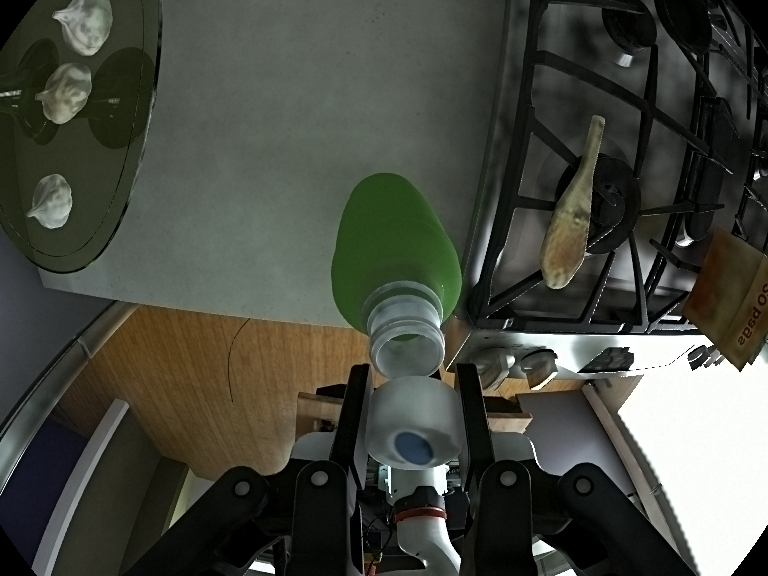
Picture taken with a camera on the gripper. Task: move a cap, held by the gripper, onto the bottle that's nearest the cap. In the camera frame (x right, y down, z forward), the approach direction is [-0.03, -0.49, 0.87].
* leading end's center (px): x=414, y=406
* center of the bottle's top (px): x=408, y=358
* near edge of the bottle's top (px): x=404, y=329
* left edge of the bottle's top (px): x=371, y=363
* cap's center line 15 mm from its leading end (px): x=414, y=444
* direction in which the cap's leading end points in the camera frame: [0.07, -0.50, 0.87]
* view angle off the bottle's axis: 43.0°
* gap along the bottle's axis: 14.8 mm
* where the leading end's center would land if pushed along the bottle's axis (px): x=410, y=375
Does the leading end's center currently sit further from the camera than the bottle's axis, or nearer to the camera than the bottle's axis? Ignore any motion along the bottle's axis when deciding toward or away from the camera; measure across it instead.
further
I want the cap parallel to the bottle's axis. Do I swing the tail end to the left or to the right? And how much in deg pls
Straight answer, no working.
right, 5.6°
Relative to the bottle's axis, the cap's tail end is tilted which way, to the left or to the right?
left
